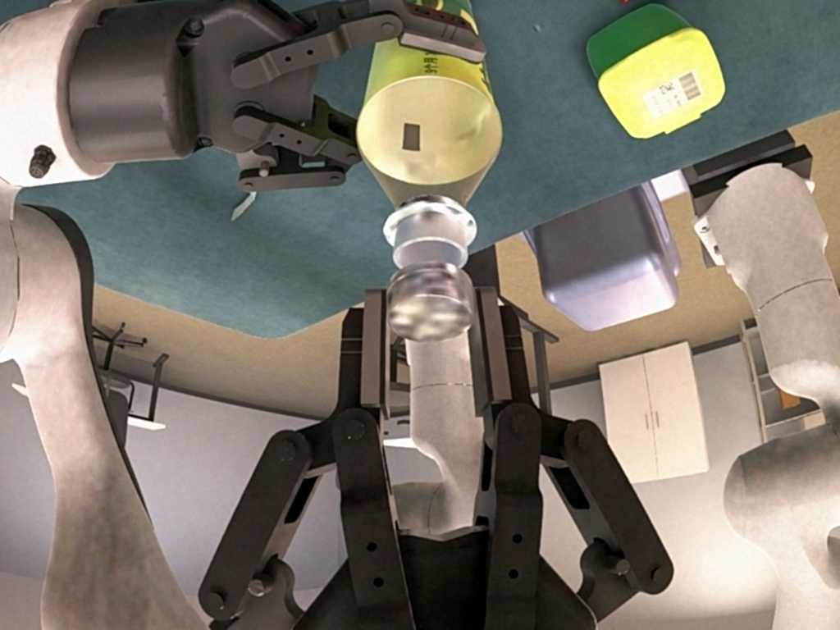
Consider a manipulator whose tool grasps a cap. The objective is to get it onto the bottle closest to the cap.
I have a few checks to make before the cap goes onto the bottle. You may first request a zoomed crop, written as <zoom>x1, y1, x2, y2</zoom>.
<zoom>340, 200, 500, 360</zoom>
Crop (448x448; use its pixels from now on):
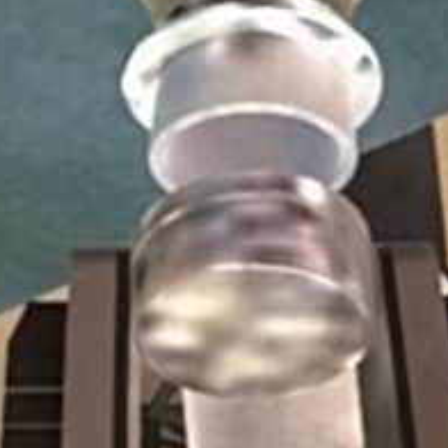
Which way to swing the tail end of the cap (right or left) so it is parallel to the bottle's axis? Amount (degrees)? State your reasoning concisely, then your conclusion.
Leading end at [250, 252]
10 mm back along its center line: [254, 321]
If it were straight, that would be at [251, 331]
The difference has a component of 3.0 px right
At about 8.9 px/mm, that's 3.0 / 8.9 = 0.3 mm
Its tail end leans asin(0.3 / 10) = 2° that way, so its leading end points left
Answer: left, 2°
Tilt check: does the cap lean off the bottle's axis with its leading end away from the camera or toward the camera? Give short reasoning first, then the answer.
If it were straight, the cap would be seen about 63° from end-on
It's seen about 50° from end-on
Its tail end leans 63 - 50 = 13° toward the camera, so its leading end points away from the camera
Answer: away
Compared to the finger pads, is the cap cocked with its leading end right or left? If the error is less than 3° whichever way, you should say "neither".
neither
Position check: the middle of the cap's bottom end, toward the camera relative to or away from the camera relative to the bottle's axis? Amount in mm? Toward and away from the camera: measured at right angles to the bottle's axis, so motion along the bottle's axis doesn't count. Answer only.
away, 2.5 mm
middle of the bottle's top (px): [253, 165]
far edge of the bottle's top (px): [253, 216]
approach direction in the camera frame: [0.00, -0.92, 0.40]
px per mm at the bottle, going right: 8.4
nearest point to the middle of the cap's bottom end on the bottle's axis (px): [254, 242]
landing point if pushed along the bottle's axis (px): [249, 176]
